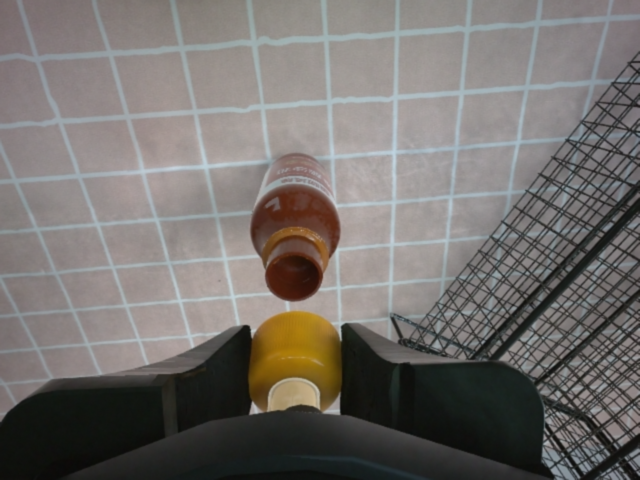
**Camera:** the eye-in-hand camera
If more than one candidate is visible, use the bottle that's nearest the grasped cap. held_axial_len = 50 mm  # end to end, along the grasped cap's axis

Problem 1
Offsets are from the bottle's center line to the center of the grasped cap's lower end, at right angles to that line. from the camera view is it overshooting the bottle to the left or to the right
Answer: to the right
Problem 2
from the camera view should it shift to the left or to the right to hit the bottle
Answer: to the left
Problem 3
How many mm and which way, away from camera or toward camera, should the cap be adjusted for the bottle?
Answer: 10.6 mm toward the camera.
